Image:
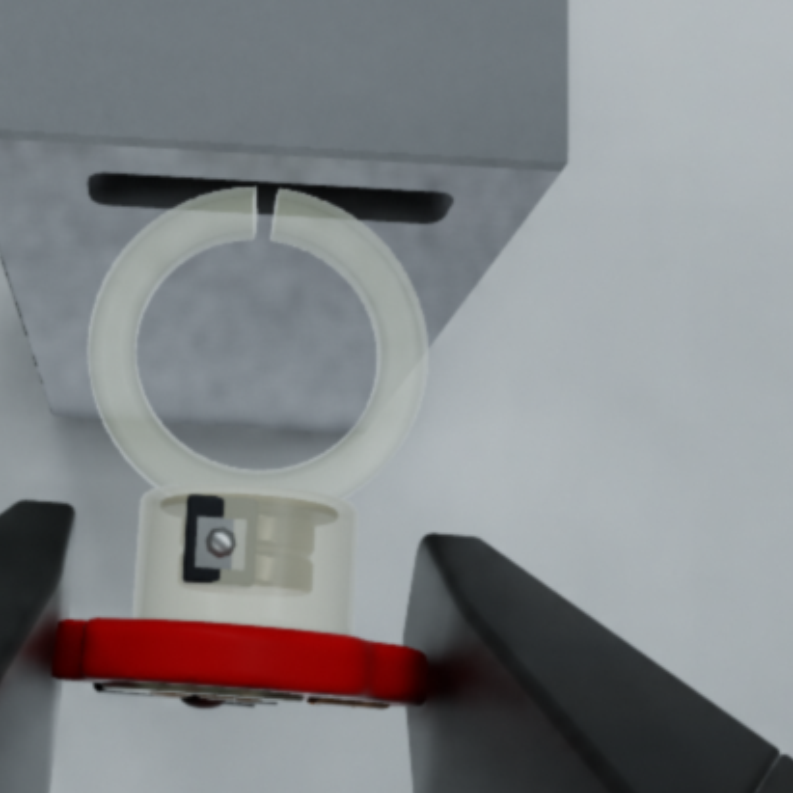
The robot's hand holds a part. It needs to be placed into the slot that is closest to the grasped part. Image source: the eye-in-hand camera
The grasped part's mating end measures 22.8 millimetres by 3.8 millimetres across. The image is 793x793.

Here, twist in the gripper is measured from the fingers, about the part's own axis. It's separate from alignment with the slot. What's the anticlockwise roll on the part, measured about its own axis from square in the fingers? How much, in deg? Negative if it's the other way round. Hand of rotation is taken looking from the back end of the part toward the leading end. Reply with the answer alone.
1
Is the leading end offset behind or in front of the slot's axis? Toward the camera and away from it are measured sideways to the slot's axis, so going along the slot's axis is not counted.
In front
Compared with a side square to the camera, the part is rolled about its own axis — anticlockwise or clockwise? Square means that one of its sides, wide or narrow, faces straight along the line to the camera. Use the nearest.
Clockwise
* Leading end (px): (265, 192)
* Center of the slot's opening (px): (268, 199)
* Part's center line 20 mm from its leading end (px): (250, 478)
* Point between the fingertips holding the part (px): (225, 586)
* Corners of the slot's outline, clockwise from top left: (86, 171), (458, 193), (440, 224), (90, 204)
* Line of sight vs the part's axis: 71°
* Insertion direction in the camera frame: [0.06, -0.97, 0.23]
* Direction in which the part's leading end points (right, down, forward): [0.07, -0.97, 0.23]
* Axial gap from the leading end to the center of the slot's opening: 1.4 mm
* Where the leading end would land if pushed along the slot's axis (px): (266, 173)
